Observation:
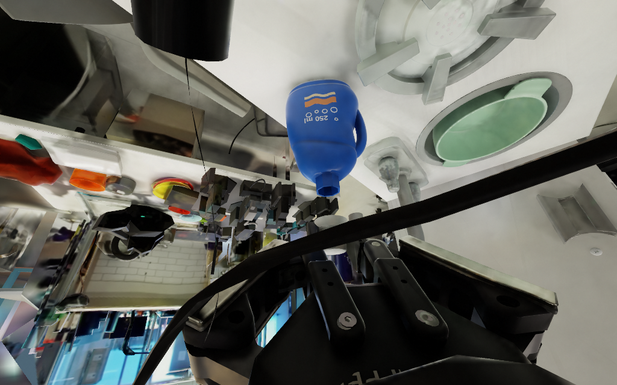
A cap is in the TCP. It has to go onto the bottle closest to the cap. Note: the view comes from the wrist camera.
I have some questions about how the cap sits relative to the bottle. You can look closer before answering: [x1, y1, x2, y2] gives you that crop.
[280, 160, 400, 280]
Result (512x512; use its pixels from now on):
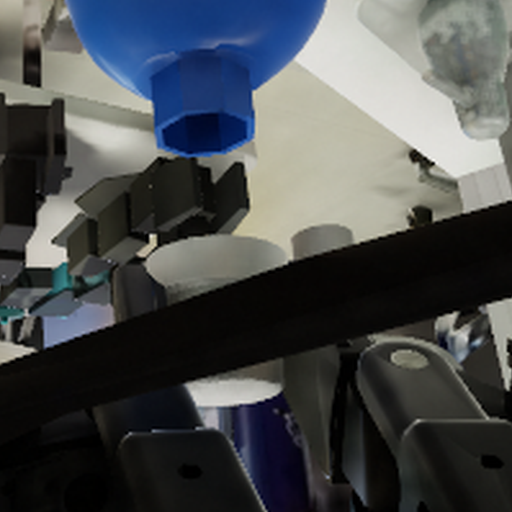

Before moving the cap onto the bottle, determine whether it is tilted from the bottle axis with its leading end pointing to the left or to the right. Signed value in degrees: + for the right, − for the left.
1

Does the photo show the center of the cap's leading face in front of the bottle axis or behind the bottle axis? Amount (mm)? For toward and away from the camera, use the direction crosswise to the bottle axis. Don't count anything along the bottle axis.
1 mm behind
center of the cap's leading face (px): [215, 259]
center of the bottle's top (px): [205, 133]
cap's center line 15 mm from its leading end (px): [223, 343]
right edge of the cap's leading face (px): [288, 253]
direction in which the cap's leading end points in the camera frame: [-0.04, -0.88, 0.47]
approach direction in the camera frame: [-0.05, -0.88, 0.47]
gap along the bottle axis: 25 mm
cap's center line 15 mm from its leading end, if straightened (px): [224, 343]
